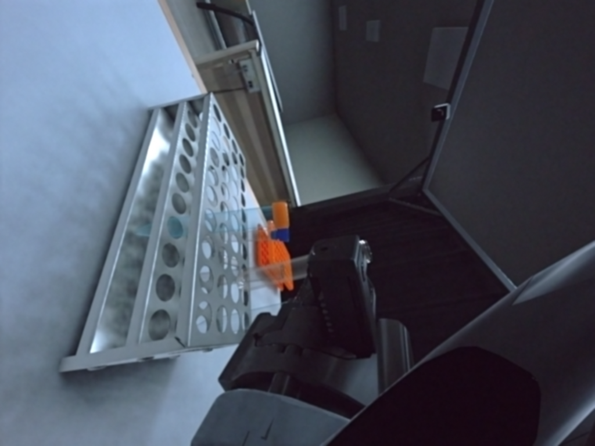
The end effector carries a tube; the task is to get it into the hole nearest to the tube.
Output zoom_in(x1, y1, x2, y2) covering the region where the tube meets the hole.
zoom_in(190, 230, 330, 370)
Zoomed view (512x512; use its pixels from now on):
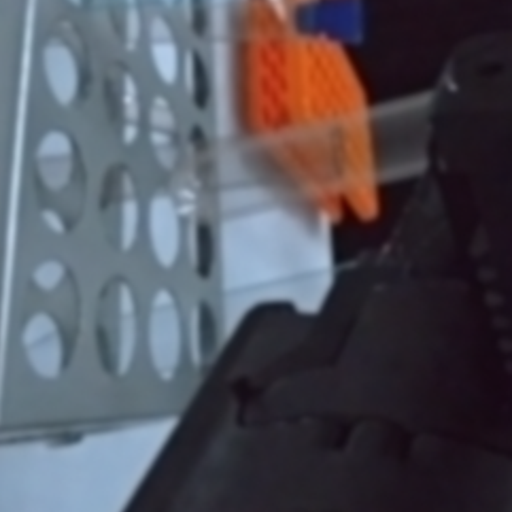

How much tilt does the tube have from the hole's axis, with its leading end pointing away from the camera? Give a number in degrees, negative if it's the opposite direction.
4

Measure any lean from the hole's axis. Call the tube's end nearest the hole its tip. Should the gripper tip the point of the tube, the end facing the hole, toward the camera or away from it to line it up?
Toward the camera

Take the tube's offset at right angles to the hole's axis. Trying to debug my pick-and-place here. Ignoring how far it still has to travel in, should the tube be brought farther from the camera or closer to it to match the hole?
Farther

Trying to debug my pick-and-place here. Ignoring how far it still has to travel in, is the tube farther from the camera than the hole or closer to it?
Closer

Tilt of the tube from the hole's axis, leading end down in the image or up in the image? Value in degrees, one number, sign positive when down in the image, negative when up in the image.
3

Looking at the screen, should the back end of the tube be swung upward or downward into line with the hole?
downward
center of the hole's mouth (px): (120, 206)
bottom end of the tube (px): (173, 195)
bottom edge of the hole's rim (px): (125, 251)
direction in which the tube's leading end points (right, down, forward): [-0.96, 0.27, 0.13]
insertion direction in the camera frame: [-0.98, 0.20, 0.07]
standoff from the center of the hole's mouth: 0.012 m
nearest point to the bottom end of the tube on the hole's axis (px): (177, 196)
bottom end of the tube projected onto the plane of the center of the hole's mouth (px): (116, 205)
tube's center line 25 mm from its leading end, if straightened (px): (290, 173)
